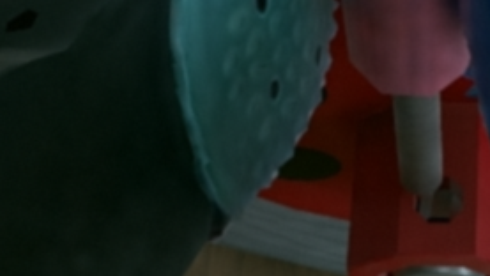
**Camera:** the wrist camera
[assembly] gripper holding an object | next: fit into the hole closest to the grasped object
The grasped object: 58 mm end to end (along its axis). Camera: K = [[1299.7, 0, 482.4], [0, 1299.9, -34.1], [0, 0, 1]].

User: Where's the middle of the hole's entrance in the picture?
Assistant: (438, 199)

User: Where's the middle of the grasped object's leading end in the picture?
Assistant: (421, 183)

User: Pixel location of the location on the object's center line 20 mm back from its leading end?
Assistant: (416, 98)

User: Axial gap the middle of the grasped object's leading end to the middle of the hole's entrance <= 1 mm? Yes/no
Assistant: Yes

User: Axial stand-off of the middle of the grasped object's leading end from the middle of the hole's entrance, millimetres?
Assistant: 0.9 mm

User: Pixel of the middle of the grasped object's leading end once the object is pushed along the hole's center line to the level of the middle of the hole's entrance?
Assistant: (421, 186)

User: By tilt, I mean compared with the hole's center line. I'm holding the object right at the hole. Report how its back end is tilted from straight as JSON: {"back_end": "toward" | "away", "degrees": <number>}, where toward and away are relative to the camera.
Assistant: {"back_end": "away", "degrees": 6}

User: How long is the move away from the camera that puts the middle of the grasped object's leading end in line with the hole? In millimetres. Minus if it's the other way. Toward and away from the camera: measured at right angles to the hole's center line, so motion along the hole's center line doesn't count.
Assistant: -1.6

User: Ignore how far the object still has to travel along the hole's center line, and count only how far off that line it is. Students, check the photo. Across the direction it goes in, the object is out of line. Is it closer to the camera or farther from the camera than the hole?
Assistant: Farther

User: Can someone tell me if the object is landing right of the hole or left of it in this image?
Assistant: It's landing left of it.

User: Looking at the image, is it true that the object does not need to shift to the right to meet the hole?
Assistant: No

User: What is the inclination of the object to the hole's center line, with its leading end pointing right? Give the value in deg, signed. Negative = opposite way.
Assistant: 1
